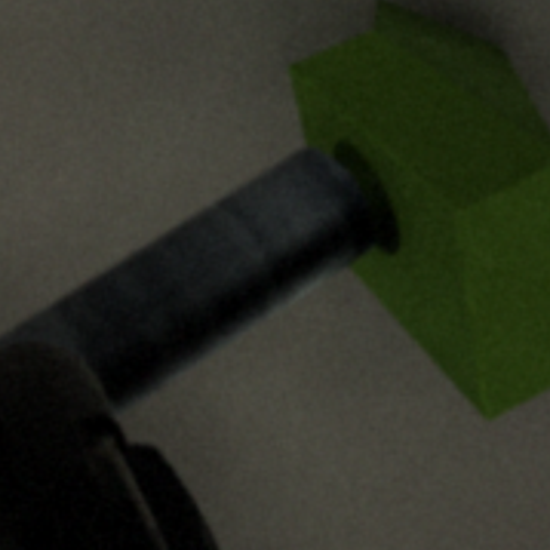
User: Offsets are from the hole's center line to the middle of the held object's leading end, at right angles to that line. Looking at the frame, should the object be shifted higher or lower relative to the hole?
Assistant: Lower

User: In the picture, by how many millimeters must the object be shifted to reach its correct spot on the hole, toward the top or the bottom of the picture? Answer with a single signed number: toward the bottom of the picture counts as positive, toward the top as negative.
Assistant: +2.0 mm

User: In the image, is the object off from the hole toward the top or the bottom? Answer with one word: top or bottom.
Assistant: top

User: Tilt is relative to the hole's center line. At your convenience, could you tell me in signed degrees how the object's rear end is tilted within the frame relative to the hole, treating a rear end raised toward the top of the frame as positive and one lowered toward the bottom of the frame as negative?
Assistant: -7°

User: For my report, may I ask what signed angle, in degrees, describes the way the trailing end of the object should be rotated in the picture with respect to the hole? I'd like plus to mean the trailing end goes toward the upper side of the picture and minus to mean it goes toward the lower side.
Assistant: +7°

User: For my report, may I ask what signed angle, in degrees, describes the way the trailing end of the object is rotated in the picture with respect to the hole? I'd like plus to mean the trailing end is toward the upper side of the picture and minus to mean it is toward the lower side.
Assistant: -7°

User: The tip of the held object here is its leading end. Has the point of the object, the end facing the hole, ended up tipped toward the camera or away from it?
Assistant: Away from it

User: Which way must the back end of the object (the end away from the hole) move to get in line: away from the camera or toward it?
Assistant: Away from the camera

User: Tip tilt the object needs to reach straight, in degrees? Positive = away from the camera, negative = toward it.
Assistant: -7°
